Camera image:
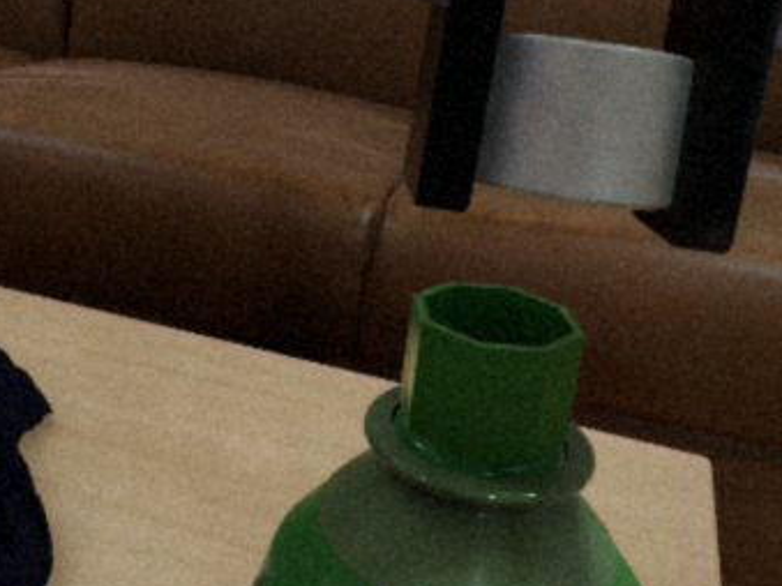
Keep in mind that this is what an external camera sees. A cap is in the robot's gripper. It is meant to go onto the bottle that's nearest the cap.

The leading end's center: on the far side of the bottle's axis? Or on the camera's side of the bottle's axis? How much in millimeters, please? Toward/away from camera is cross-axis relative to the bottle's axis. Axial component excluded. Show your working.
Leading end at [558, 190], bottle at [496, 314]
Gap along the axis ≈ 18.7 mm
Pushed straight on, it lands at [538, 313]
Its miss has a component of 8.2 px away from the camera
Scale that way ≈ 2.6 px/mm
Offset = 8.2 / 2.6 = 3.2 mm
Answer: 3.2 mm to the far side
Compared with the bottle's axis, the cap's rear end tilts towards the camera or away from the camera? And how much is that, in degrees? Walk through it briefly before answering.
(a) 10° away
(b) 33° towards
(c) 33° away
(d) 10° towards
If it were straight, the cap would be seen about 75° from end-on
It's seen about 85° from end-on
Its rear end leans 85 - 75 = 10° away from the camera, so its leading end points towards the camera
Answer: a
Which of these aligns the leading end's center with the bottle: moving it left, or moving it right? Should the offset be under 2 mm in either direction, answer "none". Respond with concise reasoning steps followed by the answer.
Leading end at [558, 190], bottle at [496, 314]
Gap along the axis ≈ 18.7 mm
Pushed straight on, it lands at [538, 313]
Its miss has a component of 41.3 px right
Scale that way ≈ 7.15 px/mm
Offset = 41.3 / 7.15 = 5.8 mm
Answer: Left
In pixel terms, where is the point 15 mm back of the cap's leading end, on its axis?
[575, 85]
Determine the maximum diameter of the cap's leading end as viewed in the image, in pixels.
221
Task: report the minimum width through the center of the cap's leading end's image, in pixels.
17
